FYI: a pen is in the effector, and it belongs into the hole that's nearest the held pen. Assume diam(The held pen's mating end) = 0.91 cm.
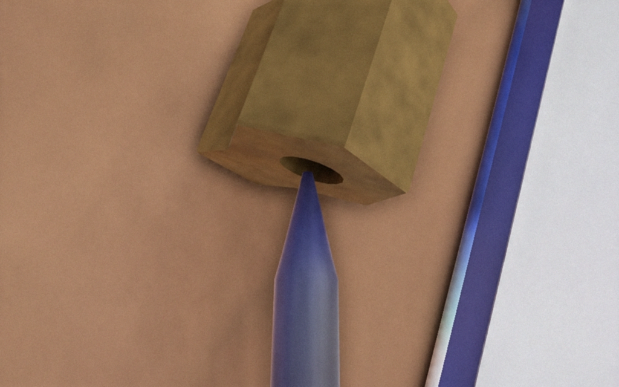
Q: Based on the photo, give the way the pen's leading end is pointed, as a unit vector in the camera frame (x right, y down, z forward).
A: [0.01, -0.98, 0.20]

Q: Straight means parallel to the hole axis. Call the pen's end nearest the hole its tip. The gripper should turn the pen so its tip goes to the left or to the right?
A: So the tip goes to the right.

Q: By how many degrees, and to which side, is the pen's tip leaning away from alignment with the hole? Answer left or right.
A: 17 degrees, left

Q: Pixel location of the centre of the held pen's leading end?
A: [307, 172]

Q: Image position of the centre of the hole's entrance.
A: [311, 170]

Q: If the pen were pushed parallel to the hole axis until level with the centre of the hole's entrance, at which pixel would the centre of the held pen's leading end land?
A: [309, 166]

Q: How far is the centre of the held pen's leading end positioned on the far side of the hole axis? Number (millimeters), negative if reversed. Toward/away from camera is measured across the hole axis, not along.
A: -1.8

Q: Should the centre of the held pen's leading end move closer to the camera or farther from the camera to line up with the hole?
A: Farther

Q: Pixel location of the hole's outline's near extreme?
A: [314, 161]
